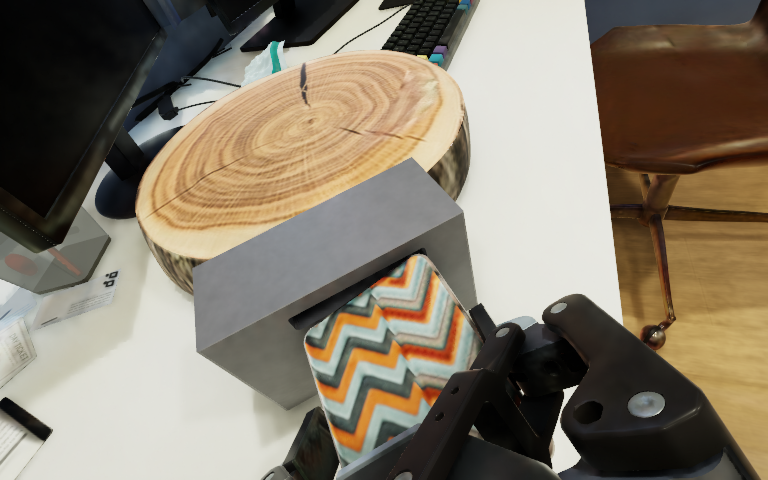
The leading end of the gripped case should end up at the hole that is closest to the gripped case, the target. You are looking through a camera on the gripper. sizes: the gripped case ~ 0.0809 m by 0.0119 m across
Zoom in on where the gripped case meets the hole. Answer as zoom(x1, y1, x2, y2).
zoom(290, 210, 560, 480)
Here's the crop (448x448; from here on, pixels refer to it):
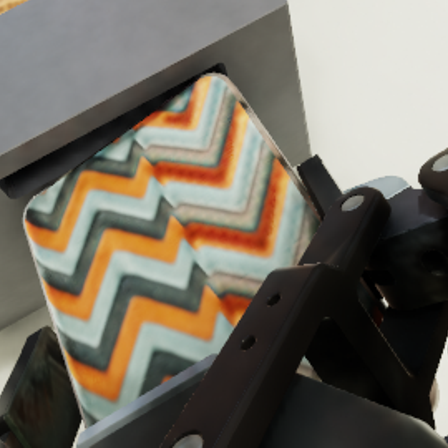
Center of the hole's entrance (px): [117, 131]
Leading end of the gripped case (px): [123, 142]
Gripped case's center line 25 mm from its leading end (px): [153, 206]
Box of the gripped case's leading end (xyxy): [22, 67, 223, 212]
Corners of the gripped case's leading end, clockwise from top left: [22, 202], [209, 67], [223, 83], [44, 212]
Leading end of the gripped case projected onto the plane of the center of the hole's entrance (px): [119, 136]
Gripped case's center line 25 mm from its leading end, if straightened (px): [152, 203]

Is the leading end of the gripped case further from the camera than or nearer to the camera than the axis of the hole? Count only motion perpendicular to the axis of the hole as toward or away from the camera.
Further

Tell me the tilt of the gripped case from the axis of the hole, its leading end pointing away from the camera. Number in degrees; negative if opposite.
-3.7

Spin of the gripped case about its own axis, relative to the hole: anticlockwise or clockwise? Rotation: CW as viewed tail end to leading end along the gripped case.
Anticlockwise
